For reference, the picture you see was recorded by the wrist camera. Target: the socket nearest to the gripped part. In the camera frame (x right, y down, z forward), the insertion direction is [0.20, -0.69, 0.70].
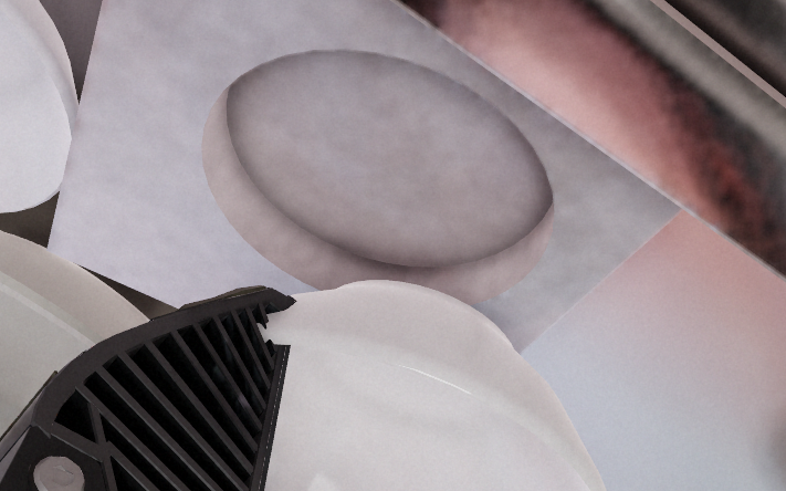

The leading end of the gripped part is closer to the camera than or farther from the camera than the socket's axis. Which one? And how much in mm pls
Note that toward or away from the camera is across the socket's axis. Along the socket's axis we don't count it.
Farther, 22.8 mm
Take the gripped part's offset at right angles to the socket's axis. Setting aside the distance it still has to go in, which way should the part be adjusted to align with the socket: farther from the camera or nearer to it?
Nearer
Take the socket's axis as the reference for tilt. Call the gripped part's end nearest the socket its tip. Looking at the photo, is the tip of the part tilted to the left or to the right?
To the right.
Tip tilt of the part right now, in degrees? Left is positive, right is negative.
-3°
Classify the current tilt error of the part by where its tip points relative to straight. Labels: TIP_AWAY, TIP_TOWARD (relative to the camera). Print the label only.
TIP_TOWARD
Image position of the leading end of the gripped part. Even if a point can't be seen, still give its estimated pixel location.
[415, 345]
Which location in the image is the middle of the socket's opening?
[373, 198]
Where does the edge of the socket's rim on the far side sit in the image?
[348, 300]
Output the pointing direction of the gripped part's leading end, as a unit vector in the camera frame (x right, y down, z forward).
[0.26, -0.71, 0.65]
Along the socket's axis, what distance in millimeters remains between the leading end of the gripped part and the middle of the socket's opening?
9.0 mm
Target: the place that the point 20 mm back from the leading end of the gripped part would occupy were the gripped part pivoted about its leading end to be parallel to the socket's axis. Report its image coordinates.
[388, 450]
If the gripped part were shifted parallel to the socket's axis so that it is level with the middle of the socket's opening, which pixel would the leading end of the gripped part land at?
[426, 304]
